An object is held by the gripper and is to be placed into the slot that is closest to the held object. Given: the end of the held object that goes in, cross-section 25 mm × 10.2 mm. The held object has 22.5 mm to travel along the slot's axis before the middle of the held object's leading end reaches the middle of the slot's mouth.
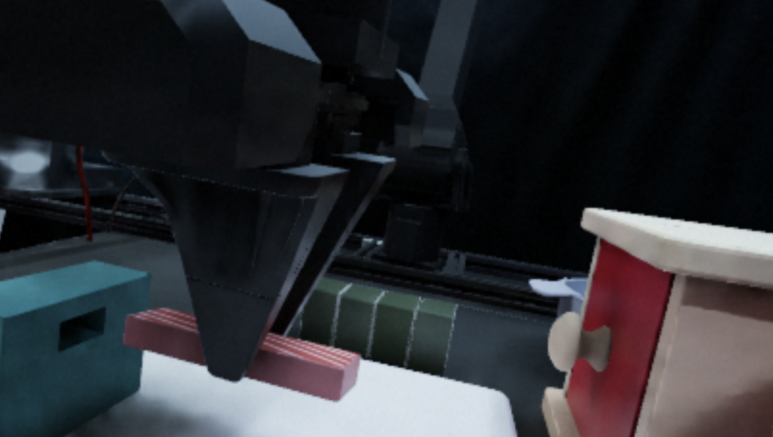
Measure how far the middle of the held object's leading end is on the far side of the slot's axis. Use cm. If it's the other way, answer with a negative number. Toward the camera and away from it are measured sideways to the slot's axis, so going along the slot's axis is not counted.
0.11
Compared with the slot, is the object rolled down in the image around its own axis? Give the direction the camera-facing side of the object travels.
no
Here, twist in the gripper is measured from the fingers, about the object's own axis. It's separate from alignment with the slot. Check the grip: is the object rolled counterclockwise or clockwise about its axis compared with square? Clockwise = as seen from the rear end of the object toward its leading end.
clockwise
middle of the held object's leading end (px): [143, 324]
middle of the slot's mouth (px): [83, 328]
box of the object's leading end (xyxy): [120, 307, 164, 344]
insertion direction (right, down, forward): [-0.93, -0.18, 0.34]
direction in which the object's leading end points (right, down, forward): [-0.92, -0.17, 0.36]
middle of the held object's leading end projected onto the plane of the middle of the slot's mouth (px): [90, 310]
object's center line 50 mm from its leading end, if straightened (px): [275, 359]
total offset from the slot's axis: 0.67 cm
